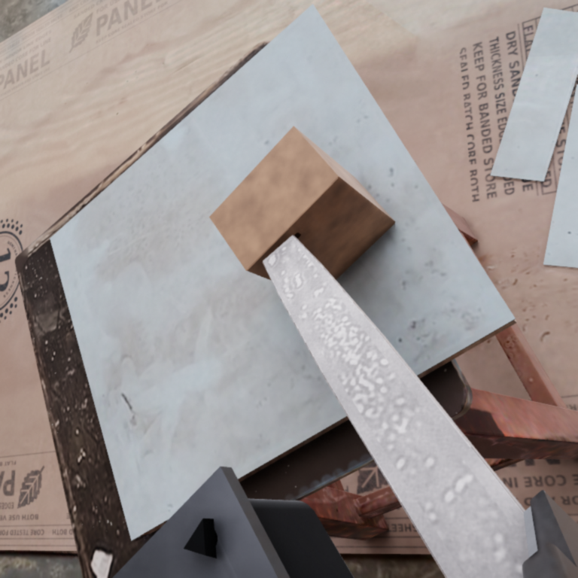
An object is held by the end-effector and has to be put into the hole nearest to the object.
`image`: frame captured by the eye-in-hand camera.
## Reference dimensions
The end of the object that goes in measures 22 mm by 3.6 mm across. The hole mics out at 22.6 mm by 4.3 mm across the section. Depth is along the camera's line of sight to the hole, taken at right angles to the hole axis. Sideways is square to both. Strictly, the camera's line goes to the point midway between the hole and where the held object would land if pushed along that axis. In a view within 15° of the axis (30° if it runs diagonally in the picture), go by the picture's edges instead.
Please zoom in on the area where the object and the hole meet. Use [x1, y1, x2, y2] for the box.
[180, 160, 400, 380]
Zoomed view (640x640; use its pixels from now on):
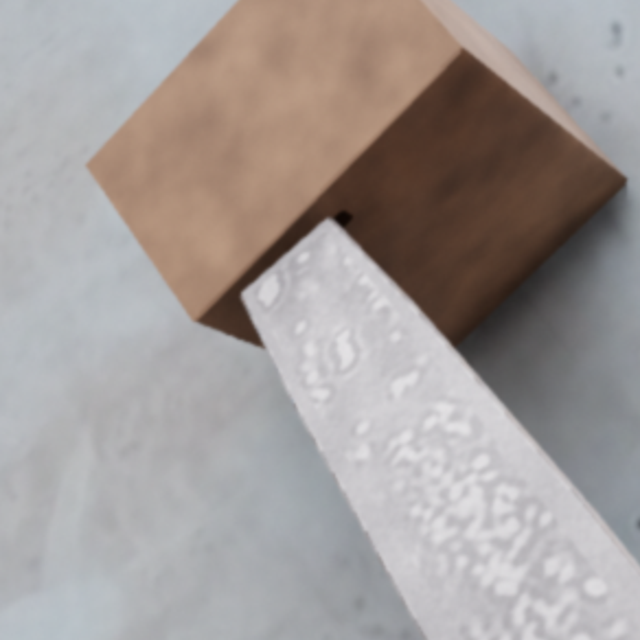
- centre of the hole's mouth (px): (300, 260)
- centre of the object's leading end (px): (289, 261)
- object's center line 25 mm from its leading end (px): (346, 342)
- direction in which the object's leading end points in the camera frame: [-0.36, -0.54, 0.76]
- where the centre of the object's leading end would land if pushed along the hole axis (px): (278, 247)
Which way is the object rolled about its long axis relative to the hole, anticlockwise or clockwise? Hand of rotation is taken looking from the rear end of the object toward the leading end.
clockwise
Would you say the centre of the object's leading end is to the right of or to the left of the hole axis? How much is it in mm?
2 mm left
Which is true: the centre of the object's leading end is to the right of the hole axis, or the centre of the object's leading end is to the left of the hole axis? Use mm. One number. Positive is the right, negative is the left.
-2
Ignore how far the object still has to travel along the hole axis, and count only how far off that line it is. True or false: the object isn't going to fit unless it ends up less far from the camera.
False
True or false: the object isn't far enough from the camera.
True
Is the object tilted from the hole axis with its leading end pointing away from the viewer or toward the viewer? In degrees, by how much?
21° away
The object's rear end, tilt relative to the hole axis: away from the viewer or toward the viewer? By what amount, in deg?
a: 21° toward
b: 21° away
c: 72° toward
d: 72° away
a
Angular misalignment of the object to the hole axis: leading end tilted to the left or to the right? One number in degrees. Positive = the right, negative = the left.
1
